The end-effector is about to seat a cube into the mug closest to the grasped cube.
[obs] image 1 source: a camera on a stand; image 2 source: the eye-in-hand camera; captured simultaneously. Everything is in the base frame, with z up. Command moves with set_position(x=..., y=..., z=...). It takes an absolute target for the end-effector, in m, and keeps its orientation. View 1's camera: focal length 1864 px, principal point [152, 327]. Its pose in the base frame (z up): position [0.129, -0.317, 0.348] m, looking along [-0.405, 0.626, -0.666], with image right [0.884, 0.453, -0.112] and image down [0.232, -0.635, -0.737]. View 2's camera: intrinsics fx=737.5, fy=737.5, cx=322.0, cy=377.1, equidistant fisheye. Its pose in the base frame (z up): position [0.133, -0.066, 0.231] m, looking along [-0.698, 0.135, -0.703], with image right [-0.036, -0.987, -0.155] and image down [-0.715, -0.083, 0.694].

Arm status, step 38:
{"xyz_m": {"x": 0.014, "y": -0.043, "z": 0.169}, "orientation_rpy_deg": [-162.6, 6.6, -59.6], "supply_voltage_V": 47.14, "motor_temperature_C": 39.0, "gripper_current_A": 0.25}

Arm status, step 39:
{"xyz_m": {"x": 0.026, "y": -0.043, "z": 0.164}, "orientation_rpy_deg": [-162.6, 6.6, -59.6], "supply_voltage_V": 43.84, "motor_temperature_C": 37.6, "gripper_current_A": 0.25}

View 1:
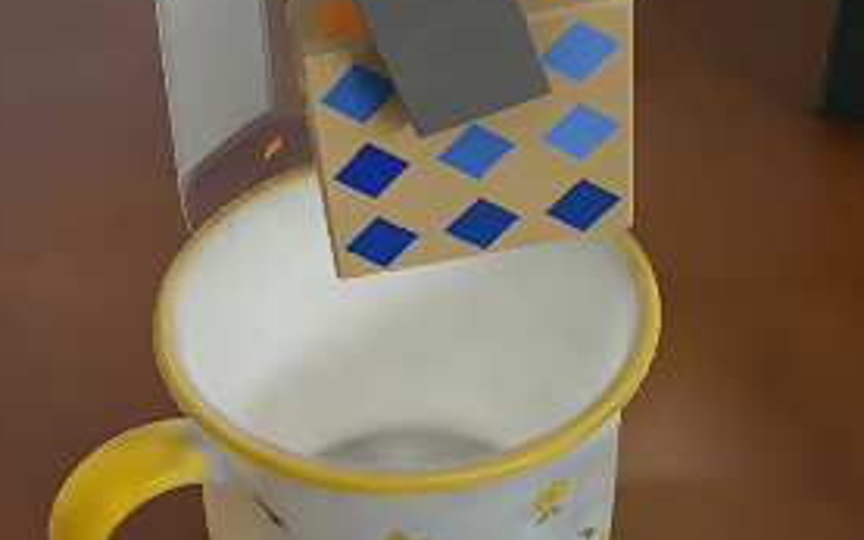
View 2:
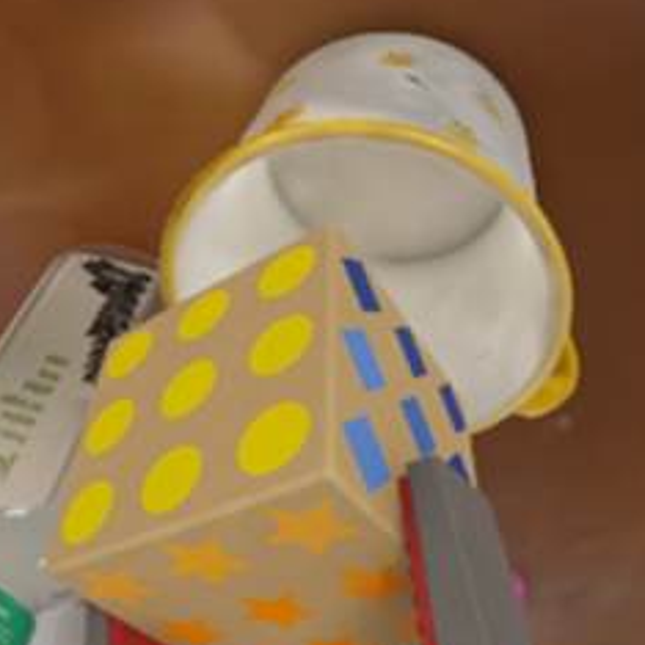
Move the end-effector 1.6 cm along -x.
set_position(x=0.010, y=-0.043, z=0.164)
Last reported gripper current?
0.25 A
